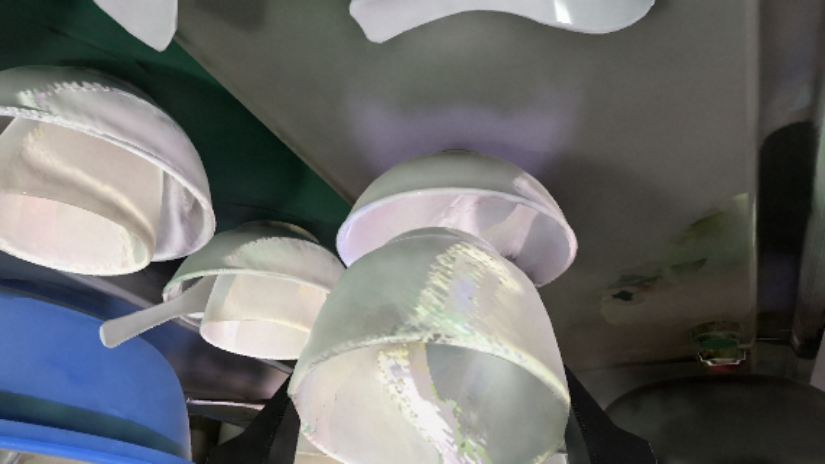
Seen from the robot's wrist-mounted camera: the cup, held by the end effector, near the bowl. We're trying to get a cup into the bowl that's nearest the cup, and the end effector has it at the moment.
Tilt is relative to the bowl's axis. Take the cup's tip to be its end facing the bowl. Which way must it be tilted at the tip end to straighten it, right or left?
left

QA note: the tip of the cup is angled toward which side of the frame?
Right

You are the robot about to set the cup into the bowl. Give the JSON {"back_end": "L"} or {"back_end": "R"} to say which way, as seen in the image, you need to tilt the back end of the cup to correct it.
{"back_end": "R"}

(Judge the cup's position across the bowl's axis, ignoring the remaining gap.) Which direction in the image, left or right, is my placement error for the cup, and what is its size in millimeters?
Left, 5.1 mm

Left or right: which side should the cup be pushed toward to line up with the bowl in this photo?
right

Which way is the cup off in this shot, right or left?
It's off to the left.

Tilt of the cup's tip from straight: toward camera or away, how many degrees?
Away, 18°

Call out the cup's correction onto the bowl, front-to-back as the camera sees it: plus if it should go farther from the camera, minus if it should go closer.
+34.3 mm
